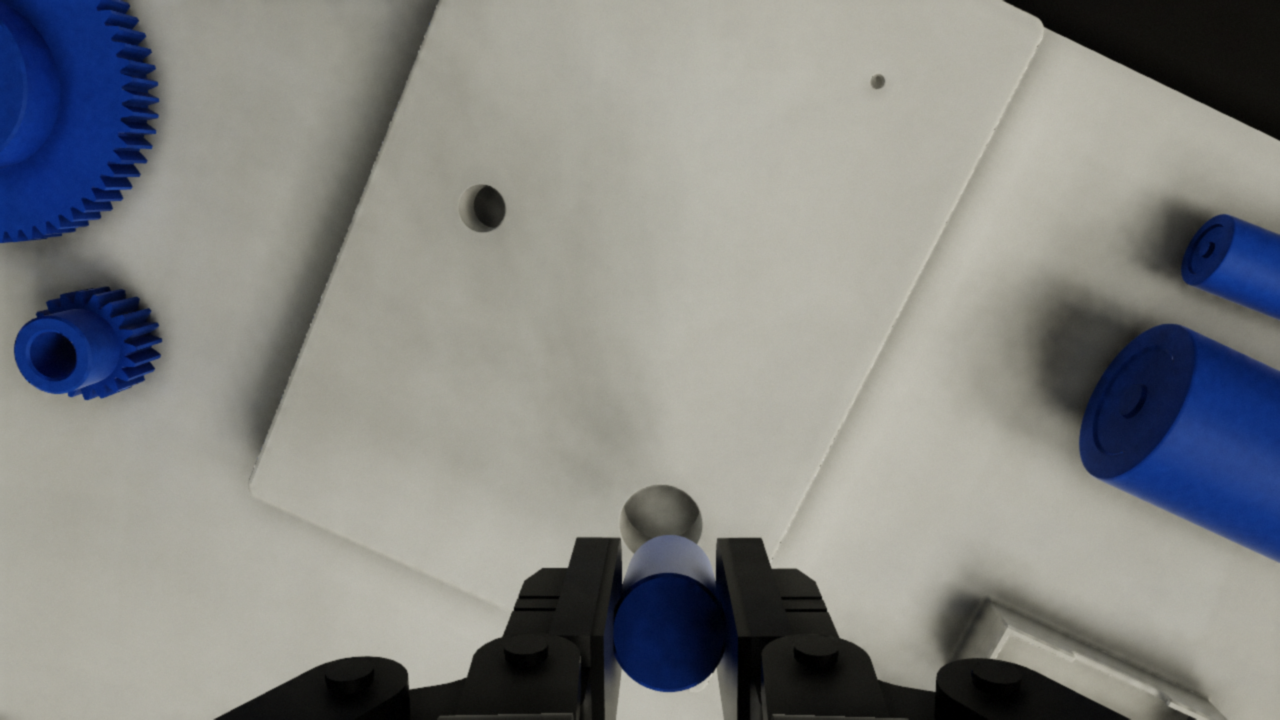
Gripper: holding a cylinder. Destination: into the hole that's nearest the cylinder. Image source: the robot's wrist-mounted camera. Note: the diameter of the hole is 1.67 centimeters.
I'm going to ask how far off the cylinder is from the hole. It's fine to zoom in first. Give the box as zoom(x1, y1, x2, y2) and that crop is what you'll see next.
zoom(480, 340, 860, 720)
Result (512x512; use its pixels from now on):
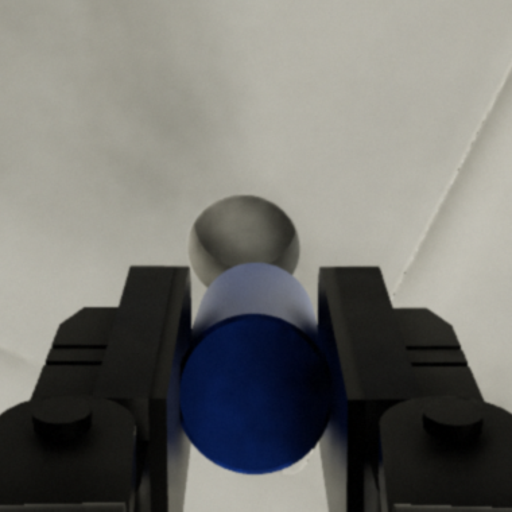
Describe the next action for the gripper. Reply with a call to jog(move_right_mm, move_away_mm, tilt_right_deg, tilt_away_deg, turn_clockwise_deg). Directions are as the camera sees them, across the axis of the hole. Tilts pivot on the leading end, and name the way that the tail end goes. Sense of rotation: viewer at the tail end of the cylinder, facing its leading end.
jog(-2.4, -3.3, 0, 15, 0)
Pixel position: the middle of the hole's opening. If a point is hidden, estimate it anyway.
(243, 248)
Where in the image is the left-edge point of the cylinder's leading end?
(197, 317)
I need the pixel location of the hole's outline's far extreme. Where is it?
(240, 301)
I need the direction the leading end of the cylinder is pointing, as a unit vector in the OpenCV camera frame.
[0.03, 0.07, 1.00]
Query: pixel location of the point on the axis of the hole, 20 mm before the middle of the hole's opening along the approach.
(240, 299)
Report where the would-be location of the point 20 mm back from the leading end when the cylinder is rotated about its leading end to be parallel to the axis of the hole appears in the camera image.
(253, 386)
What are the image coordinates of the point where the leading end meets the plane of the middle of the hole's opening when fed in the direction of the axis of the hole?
(257, 269)
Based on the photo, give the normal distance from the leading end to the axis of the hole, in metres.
0.0041
